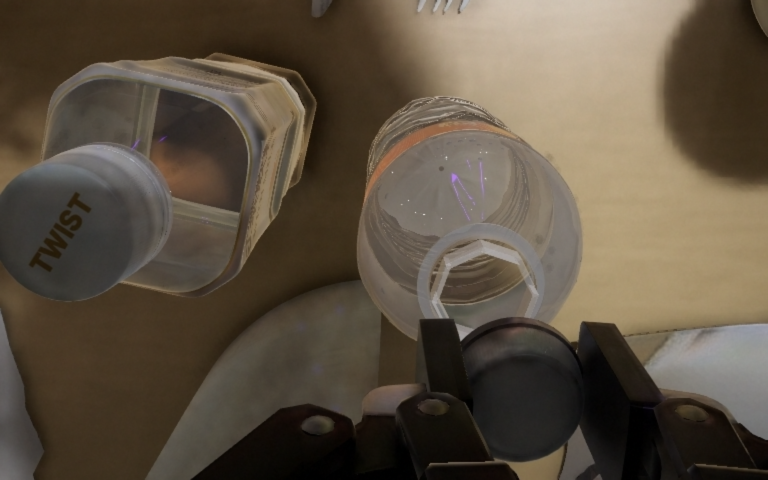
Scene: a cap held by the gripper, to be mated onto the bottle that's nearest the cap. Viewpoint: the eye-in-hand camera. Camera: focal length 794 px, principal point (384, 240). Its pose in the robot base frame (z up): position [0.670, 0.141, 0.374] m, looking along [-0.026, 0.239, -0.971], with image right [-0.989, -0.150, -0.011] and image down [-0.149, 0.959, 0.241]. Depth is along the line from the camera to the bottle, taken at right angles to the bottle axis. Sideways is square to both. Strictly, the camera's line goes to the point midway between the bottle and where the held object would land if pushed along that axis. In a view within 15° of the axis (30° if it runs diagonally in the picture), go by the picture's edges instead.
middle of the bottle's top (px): (485, 298)
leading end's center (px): (512, 381)
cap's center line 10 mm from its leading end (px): (520, 405)
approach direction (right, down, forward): [0.01, -0.24, 0.97]
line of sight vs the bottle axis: 19 deg
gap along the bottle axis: 17.2 mm
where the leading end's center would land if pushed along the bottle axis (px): (502, 351)
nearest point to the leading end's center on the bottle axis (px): (494, 324)
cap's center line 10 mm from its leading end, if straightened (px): (520, 401)
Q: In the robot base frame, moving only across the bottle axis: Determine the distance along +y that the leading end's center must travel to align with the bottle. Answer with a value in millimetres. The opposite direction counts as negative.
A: -12.1
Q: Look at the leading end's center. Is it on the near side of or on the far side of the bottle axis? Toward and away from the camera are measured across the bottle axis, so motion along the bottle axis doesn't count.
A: far side
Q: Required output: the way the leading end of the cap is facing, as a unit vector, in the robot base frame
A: [0.03, -0.07, -1.00]
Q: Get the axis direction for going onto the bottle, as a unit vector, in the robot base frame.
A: [0.00, 0.00, -1.00]
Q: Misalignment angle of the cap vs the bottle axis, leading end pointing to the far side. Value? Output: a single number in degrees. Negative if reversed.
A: -4
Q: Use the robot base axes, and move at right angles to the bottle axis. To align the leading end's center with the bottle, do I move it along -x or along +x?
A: +x
